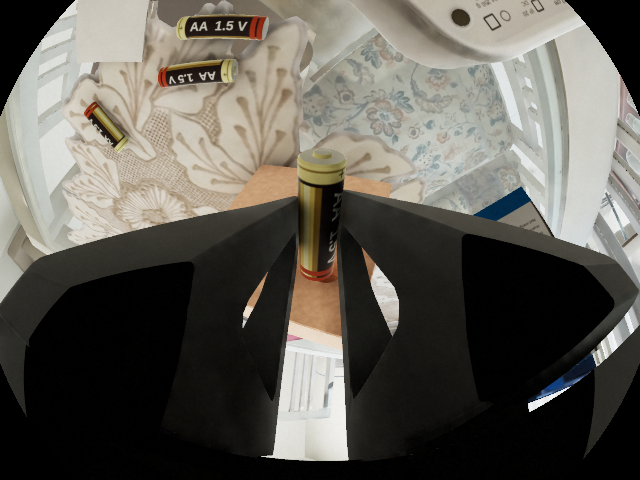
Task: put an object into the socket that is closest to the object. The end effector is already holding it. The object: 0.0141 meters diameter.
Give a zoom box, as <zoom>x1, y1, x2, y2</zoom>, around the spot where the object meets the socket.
<zoom>200, 150, 420, 370</zoom>
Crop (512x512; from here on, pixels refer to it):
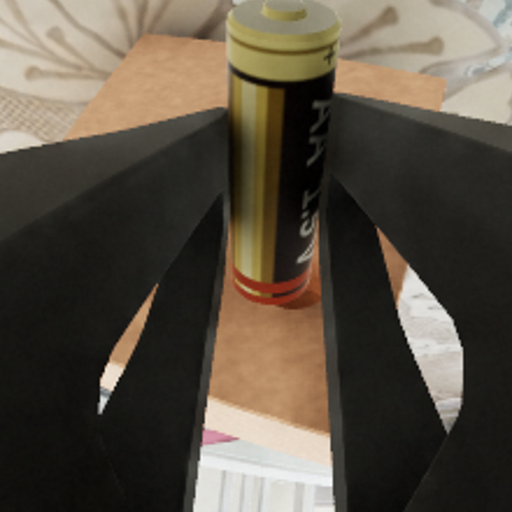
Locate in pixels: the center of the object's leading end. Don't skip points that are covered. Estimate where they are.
(270,276)
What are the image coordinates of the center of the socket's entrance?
(294,273)
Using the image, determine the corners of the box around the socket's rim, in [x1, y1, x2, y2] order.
[255, 240, 334, 309]
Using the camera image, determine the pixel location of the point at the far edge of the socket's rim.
(289,240)
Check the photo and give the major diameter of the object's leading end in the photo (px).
79 px
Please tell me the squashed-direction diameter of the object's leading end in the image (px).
60 px
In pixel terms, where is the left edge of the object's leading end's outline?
(230,278)
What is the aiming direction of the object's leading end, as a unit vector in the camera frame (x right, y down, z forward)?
[-0.05, 0.74, 0.67]
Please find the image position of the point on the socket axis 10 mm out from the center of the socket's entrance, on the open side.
(291,247)
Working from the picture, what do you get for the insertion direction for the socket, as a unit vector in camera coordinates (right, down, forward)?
[0.08, 0.59, 0.81]
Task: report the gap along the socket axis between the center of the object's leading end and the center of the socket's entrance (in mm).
11 mm
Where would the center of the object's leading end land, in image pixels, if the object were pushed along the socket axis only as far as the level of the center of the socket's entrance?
(275,304)
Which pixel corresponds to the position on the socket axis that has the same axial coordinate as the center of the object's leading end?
(291,243)
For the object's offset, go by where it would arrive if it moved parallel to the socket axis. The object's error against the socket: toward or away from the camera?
Toward
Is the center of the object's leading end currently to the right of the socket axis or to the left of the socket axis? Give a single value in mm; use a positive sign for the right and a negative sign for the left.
-5
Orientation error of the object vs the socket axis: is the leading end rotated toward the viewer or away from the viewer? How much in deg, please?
toward, 11°
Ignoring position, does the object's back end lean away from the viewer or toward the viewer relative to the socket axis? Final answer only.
away
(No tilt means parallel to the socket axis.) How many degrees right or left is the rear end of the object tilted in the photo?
9° right.
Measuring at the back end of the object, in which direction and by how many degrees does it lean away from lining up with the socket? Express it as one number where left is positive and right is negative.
-9°
